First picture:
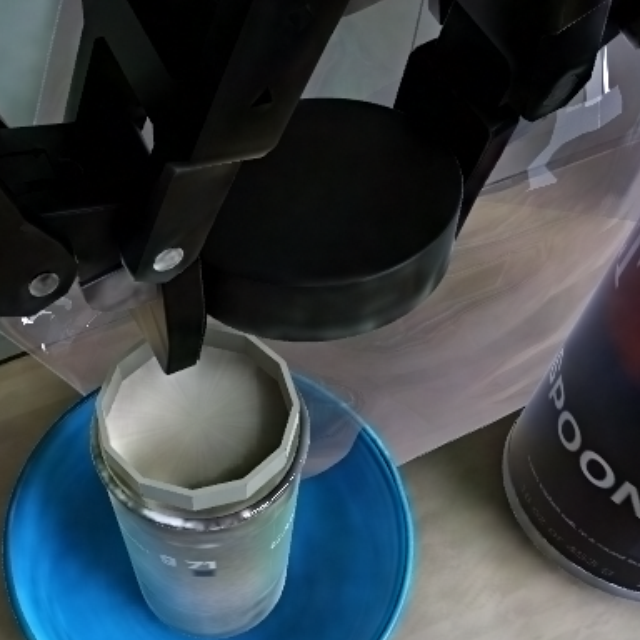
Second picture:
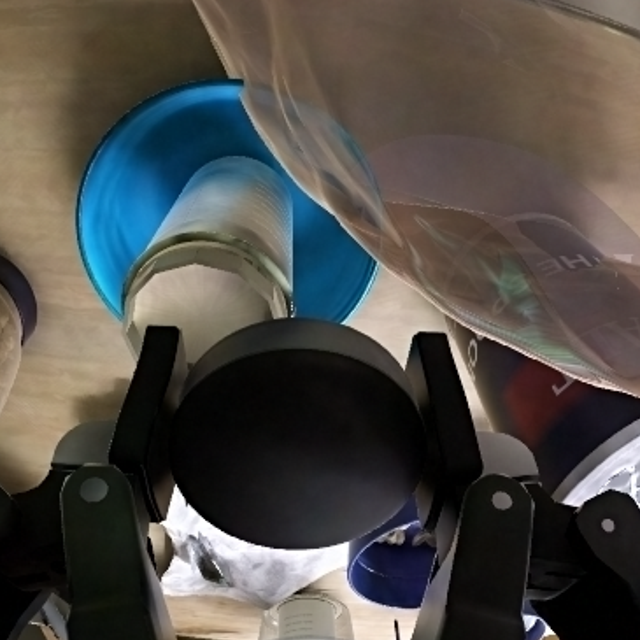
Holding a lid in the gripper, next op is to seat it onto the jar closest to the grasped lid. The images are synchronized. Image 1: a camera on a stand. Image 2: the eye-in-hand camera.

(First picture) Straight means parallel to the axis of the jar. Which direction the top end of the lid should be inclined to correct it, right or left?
It should be inclined to the right.

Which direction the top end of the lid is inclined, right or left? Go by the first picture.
It is inclined to the left.

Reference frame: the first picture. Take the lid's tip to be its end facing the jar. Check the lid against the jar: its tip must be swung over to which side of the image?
Left

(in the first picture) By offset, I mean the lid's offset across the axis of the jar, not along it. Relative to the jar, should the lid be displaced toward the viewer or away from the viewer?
Toward the viewer

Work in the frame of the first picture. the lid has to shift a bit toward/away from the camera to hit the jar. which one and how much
toward, 13 mm

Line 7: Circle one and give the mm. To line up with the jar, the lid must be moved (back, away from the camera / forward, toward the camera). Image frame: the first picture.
Forward, toward the camera, 13 mm

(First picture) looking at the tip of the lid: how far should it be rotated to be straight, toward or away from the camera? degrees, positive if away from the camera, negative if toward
+6°

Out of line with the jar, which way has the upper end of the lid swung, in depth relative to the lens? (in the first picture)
Away from the lens

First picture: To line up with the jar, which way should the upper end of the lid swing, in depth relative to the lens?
Toward the lens

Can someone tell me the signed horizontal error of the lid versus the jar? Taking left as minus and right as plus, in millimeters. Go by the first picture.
+22 mm

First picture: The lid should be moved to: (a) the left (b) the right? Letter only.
a

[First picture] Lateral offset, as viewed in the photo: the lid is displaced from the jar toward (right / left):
Right
